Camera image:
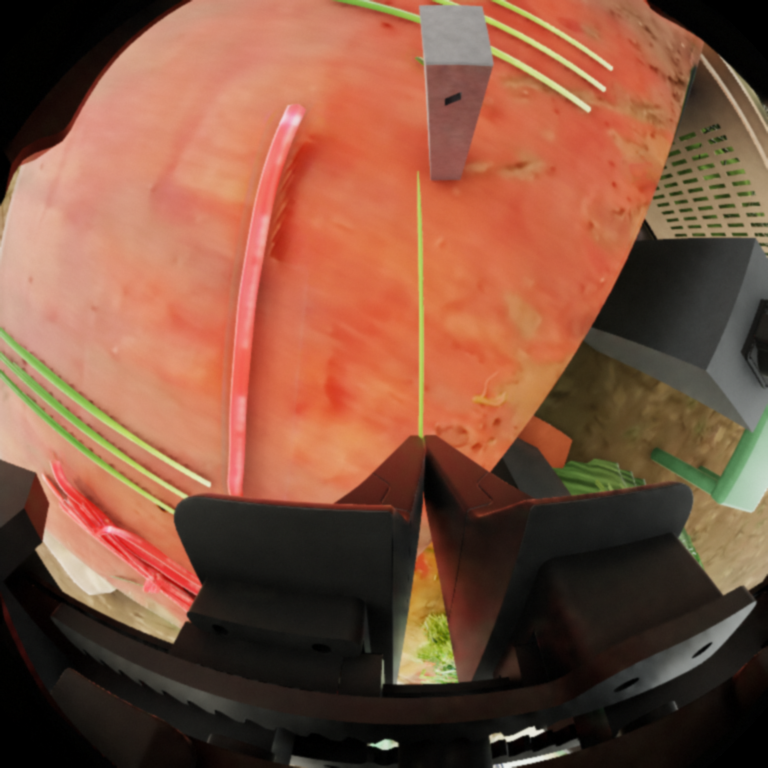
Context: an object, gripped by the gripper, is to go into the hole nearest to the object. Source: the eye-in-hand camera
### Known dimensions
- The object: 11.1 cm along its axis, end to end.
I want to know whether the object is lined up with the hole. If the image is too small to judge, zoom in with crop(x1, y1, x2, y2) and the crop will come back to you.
crop(300, 50, 540, 290)
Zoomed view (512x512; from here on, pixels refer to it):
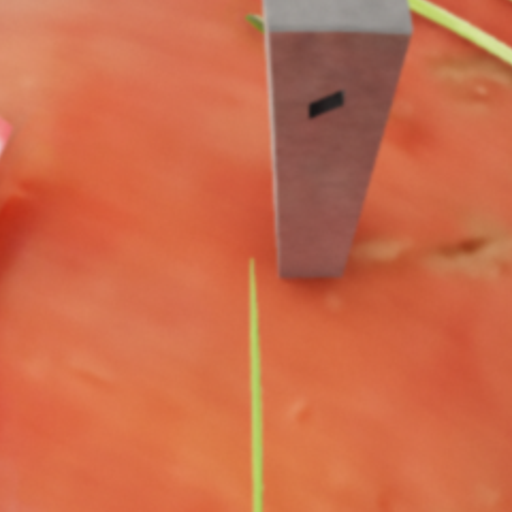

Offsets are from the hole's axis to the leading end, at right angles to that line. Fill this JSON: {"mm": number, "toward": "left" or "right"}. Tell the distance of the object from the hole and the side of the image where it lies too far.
{"mm": 12.0, "toward": "left"}

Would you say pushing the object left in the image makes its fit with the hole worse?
Yes

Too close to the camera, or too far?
Too far.

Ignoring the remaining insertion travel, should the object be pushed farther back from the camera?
No.

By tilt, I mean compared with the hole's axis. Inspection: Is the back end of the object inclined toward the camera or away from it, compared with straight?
The back end is inclined 8° toward the camera.

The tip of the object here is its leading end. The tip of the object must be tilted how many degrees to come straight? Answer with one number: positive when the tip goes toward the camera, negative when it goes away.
+8°
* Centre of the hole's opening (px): (326, 104)
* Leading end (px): (251, 258)
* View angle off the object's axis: 65°
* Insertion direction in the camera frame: [-0.04, -0.95, -0.31]
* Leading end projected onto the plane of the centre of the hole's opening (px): (243, 125)
